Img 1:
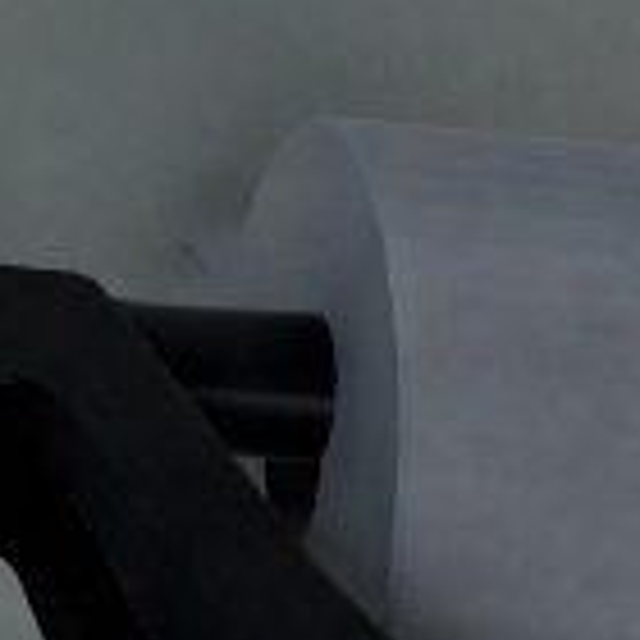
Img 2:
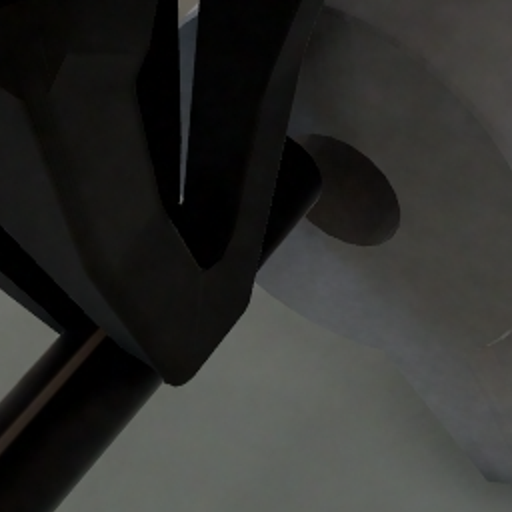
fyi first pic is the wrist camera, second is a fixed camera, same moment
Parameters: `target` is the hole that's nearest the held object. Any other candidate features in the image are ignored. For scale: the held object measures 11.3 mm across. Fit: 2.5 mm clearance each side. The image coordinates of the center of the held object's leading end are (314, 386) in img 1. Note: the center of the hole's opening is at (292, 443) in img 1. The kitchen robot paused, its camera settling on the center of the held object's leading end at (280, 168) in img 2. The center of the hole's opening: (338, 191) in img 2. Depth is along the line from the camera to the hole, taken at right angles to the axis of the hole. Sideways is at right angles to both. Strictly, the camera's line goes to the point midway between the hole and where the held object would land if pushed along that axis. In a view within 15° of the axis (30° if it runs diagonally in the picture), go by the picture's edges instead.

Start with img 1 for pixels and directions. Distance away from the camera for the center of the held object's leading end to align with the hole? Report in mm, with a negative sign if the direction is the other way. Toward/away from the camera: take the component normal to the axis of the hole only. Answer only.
6.2

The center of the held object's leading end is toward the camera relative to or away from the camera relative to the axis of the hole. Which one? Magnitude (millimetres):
6.2 mm toward

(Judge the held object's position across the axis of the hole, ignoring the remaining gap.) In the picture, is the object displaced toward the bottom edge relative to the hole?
No

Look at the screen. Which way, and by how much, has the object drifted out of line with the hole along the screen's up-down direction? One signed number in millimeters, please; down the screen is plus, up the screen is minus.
-4.5 mm

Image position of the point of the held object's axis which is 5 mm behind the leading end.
(250, 381)

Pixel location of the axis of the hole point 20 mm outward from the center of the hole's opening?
(44, 423)

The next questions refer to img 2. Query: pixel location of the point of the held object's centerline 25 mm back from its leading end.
(160, 304)

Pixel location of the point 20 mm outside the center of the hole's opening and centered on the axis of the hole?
(246, 302)

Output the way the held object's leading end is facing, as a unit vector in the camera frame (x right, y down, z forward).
[0.44, -0.66, 0.61]

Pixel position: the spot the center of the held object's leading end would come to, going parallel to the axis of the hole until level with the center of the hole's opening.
(281, 167)

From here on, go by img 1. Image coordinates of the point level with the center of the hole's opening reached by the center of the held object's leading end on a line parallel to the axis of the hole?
(317, 386)
